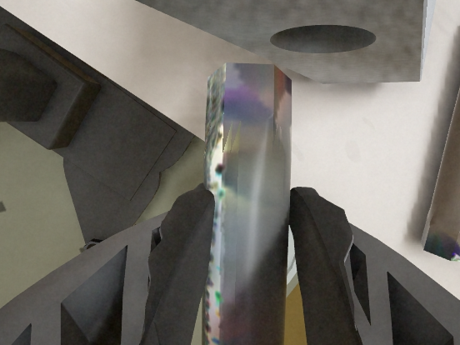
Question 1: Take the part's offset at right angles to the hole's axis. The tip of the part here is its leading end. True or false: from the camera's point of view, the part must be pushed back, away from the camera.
True
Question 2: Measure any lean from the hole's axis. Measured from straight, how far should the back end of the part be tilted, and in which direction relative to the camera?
12°, away from the camera
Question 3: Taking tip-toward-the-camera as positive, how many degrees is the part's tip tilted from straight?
-12 degrees
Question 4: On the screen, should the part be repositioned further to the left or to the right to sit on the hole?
It should be repositioned further to the right.
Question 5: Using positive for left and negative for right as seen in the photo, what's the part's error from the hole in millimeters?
+14.7 mm
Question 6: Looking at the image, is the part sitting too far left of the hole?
Yes
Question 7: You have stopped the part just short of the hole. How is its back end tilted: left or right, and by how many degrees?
Right, 2°
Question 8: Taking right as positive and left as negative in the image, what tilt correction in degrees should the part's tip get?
2°
